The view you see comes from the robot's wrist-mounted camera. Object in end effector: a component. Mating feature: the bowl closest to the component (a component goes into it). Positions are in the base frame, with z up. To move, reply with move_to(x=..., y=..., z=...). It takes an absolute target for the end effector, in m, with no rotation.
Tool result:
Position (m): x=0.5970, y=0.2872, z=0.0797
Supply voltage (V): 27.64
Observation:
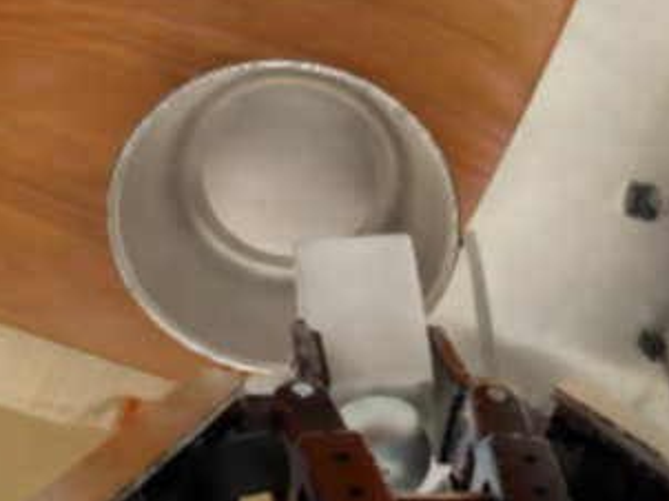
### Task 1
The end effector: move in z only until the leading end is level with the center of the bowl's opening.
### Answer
move_to(x=0.5970, y=0.2872, z=0.0648)

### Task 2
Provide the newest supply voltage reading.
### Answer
27.64 V

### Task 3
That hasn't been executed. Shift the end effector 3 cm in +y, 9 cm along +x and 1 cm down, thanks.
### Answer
move_to(x=0.6870, y=0.3172, z=0.0697)
